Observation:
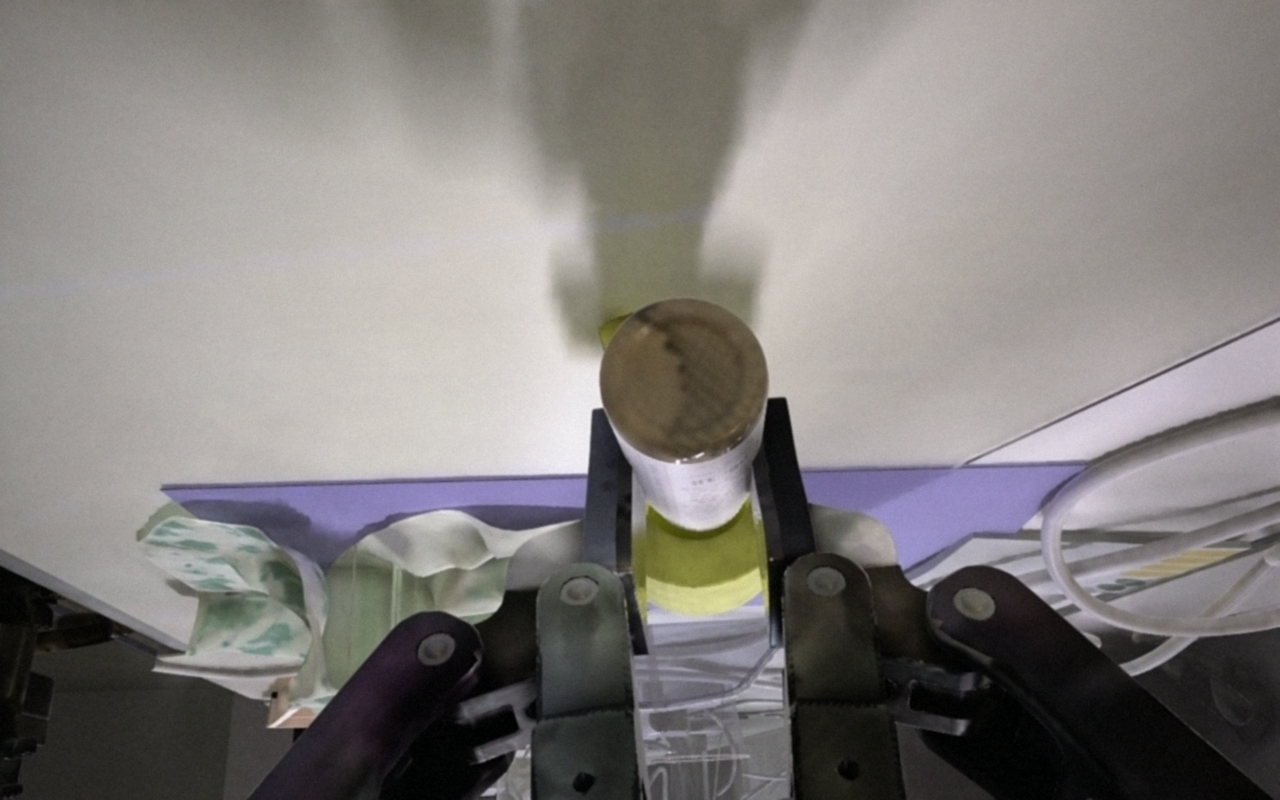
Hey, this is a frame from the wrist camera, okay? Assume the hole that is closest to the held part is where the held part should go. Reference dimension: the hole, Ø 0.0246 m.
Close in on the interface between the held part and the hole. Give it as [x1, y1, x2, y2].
[500, 280, 880, 660]
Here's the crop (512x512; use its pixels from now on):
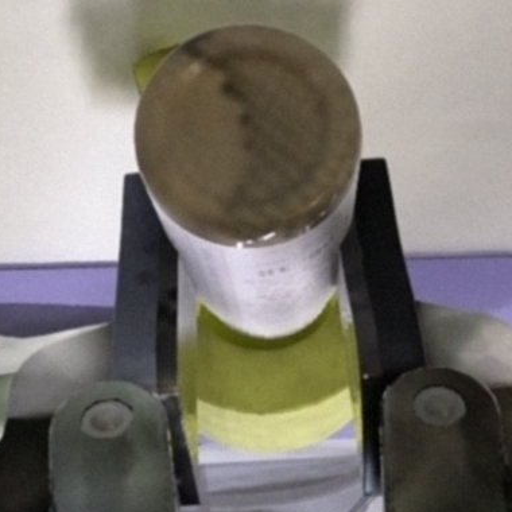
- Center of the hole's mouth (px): (262, 273)
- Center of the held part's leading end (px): (266, 272)
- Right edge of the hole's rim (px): (341, 268)
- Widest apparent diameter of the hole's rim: 156 px
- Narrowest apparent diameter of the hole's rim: 150 px
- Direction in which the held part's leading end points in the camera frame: [0.08, 0.28, 0.96]
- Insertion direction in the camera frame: [0.07, 0.36, 0.93]
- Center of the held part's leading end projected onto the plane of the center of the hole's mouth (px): (267, 275)

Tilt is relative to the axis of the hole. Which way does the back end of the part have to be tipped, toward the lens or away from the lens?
Away from the lens

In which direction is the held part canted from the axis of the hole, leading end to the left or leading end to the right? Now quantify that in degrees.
0.8° right

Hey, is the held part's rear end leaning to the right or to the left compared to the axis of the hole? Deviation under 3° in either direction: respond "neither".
neither

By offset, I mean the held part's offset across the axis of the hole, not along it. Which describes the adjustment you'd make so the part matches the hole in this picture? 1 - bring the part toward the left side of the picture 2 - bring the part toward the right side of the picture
1

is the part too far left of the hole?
no

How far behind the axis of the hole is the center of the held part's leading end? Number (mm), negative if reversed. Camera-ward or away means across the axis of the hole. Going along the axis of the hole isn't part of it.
-0.3
